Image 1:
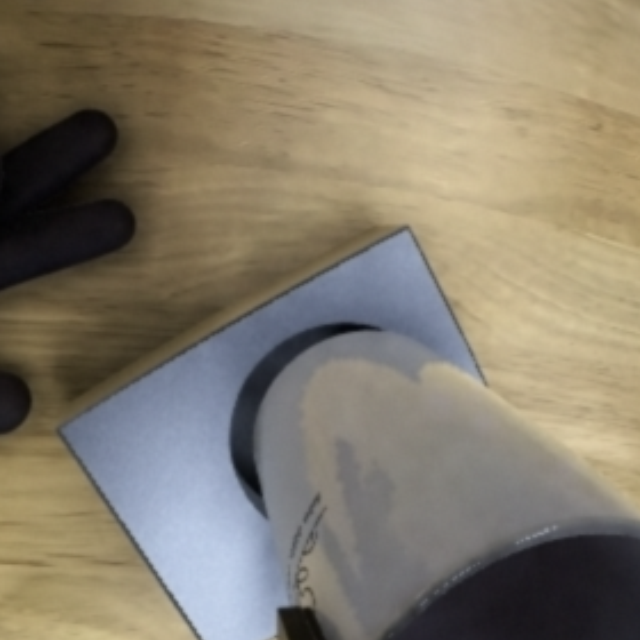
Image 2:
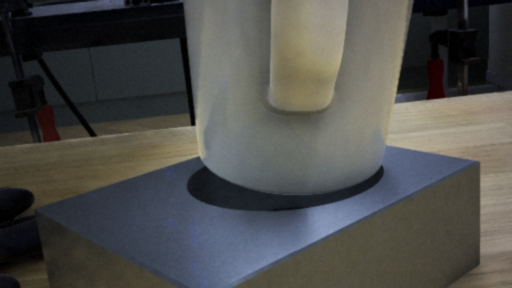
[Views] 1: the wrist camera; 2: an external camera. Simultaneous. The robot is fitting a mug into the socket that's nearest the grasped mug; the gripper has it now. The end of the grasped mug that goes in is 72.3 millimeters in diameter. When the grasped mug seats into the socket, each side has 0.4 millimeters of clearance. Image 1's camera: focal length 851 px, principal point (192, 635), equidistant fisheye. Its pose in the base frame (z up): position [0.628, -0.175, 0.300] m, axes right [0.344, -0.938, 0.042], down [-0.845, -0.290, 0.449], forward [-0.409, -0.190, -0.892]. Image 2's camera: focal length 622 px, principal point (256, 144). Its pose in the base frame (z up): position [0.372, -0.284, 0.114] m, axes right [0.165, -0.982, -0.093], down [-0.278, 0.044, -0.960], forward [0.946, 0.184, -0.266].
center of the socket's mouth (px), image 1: (344, 437)
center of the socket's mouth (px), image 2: (284, 173)
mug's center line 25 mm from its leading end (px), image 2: (293, 89)
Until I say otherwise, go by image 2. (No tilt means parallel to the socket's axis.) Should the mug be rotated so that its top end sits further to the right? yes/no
no
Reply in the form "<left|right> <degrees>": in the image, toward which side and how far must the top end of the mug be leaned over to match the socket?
left 6
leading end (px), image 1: (360, 433)
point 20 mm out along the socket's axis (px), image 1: (358, 453)
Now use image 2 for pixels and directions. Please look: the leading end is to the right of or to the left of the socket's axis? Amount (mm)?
3 mm right
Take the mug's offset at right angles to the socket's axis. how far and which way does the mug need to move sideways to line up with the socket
3 mm left
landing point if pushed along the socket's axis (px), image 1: (355, 428)
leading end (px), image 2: (290, 152)
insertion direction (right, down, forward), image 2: [0.09, 0.96, 0.27]
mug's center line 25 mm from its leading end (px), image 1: (385, 469)
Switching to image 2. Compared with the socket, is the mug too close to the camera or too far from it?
Too far
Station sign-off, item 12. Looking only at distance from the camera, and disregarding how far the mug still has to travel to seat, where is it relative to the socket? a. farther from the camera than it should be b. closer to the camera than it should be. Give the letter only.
a
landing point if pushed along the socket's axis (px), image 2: (291, 170)
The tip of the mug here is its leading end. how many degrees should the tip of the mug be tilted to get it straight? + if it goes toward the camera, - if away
+10°
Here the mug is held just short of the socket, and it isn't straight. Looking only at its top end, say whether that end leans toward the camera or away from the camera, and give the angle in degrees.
Toward the camera, 10°
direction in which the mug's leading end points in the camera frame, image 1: [-0.12, -0.60, 0.79]
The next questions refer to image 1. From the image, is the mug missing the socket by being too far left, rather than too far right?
No
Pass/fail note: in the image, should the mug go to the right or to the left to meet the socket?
To the left
